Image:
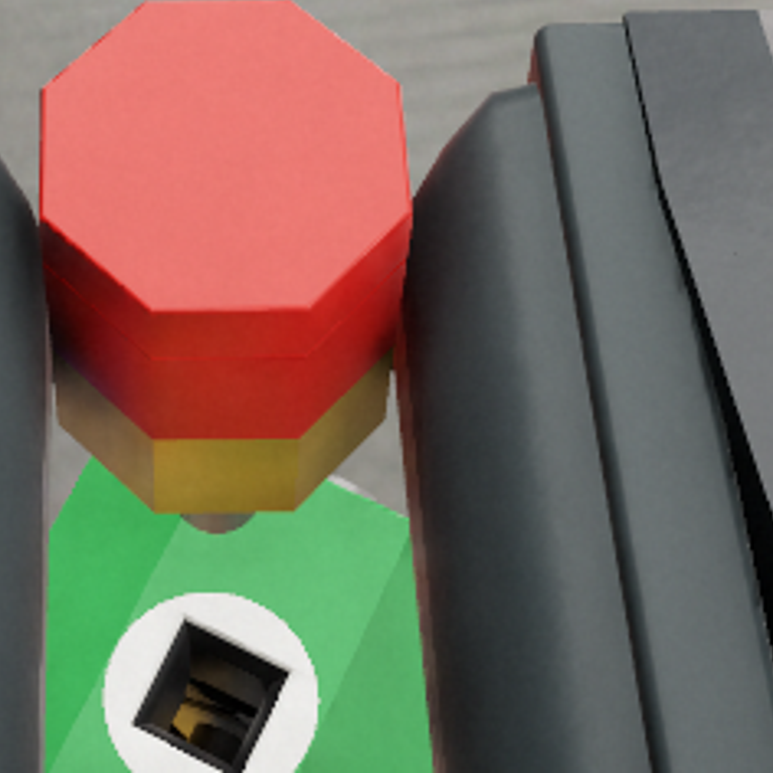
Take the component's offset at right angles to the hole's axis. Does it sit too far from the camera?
Yes.
